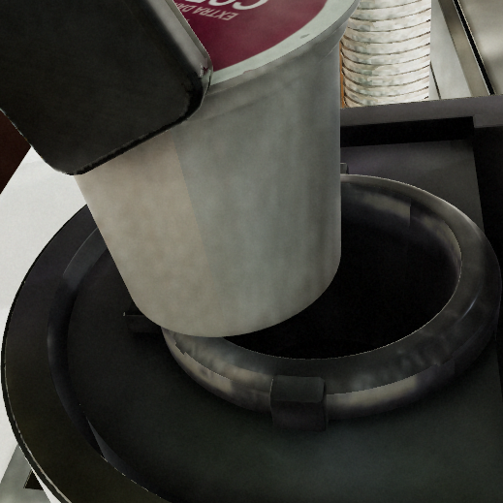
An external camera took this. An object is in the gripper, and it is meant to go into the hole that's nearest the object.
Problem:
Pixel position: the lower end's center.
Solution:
[231, 264]

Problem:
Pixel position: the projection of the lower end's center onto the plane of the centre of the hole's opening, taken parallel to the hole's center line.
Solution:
[232, 270]

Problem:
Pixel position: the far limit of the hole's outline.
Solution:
[297, 184]

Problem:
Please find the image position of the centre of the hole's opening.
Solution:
[314, 258]

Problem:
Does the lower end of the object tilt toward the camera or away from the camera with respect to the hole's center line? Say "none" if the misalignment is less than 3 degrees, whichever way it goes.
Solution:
none

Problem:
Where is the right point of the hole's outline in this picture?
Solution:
[456, 237]

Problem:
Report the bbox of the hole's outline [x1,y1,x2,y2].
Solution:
[184, 182, 458, 355]

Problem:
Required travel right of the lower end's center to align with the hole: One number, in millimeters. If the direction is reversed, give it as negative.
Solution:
+14.1

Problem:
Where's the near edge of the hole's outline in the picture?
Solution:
[336, 356]

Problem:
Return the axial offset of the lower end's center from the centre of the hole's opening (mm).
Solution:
1.5

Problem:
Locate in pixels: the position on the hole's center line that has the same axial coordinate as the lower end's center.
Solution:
[313, 251]

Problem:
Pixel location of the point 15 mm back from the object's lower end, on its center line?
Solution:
[214, 194]
